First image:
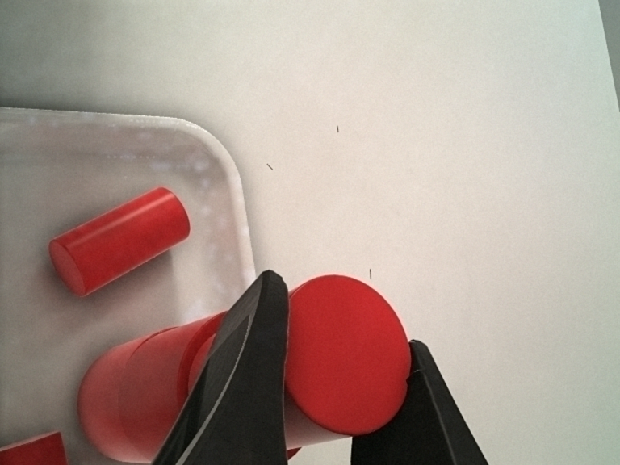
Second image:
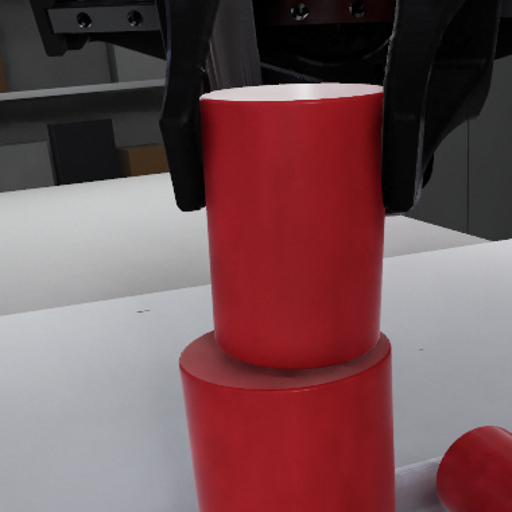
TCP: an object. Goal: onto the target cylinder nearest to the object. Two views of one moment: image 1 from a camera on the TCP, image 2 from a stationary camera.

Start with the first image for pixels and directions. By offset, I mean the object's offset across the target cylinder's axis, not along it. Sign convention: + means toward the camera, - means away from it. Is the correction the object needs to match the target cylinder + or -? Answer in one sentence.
The correction is -.
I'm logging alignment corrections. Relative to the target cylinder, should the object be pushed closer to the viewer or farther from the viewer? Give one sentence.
It should be pushed farther from the viewer.
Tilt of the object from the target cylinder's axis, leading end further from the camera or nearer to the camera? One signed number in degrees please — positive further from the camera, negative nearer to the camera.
1
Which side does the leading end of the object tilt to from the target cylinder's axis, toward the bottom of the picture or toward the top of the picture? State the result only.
down
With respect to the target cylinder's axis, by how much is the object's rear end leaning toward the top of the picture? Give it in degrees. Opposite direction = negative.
6
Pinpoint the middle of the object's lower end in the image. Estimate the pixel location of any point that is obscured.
(248,388)
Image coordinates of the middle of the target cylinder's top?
(254,387)
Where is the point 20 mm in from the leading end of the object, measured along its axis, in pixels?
(283,375)
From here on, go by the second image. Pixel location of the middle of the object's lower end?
(296,332)
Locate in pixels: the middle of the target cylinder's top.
(283,346)
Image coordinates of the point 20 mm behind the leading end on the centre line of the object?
(295,242)
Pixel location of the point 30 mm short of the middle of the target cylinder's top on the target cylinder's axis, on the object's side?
(272,206)
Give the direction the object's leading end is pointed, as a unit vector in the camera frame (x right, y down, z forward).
[0.04, 0.92, 0.40]
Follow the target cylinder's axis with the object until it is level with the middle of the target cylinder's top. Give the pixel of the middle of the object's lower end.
(297,343)
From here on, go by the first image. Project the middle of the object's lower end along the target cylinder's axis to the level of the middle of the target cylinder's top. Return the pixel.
(244,389)
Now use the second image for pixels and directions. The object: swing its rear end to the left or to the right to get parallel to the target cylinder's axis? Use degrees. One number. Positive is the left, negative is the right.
3
